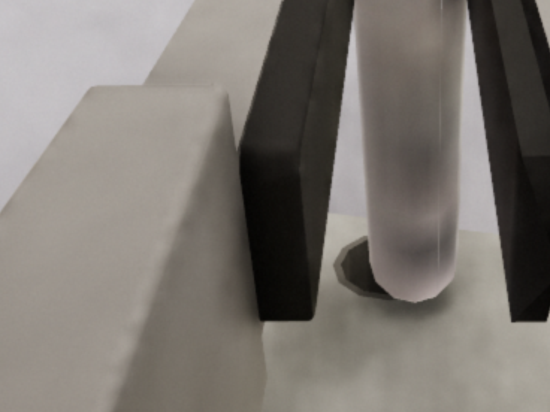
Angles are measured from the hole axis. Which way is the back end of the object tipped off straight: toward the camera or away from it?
The back end is tipped toward the camera.
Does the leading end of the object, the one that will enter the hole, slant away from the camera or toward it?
away
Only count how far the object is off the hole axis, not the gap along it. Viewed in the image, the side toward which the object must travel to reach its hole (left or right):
Left
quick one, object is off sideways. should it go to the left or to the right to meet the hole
to the left
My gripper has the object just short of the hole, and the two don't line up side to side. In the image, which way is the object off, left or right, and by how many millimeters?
Right, 3.3 mm
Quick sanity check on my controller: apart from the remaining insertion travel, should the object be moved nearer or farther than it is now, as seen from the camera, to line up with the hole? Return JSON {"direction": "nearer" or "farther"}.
{"direction": "farther"}
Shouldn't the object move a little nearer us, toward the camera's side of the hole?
No
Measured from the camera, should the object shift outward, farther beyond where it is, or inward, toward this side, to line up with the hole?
Outward
